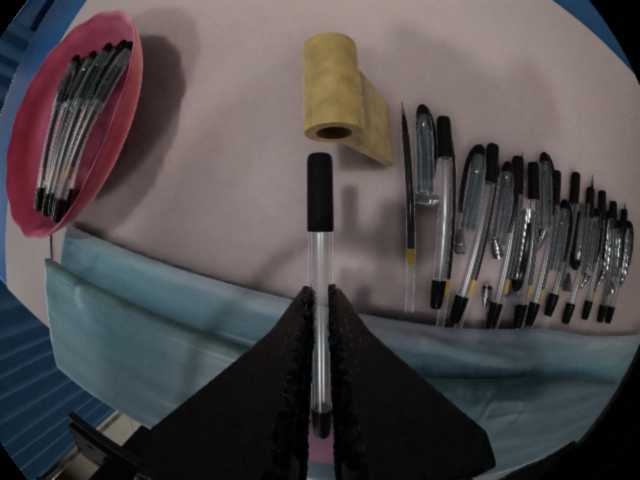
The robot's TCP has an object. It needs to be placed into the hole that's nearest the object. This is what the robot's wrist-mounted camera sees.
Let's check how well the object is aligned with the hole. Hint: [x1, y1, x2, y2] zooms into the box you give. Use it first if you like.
[250, 80, 400, 230]
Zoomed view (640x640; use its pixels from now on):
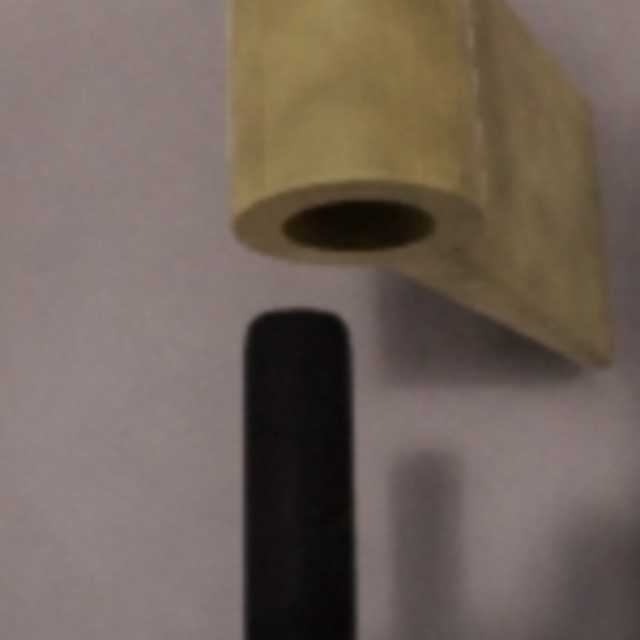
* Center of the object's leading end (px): (297, 320)
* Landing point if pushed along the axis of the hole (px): (294, 219)
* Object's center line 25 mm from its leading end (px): (300, 606)
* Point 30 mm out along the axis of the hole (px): (371, 552)

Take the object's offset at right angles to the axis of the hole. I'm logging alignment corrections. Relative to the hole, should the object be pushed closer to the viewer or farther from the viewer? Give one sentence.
It should be pushed farther from the viewer.

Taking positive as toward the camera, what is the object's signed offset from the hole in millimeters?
+2.8 mm

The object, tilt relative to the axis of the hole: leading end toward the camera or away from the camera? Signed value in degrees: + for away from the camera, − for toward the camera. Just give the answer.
-0.2
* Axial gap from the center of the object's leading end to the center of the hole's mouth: 9.5 mm
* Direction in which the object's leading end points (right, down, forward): [-0.01, -1.00, -0.06]
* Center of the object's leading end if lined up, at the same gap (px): (363, 326)

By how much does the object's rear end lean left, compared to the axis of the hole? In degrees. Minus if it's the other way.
1.2
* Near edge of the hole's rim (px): (360, 199)
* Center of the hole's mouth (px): (359, 227)

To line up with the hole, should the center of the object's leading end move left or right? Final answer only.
Right
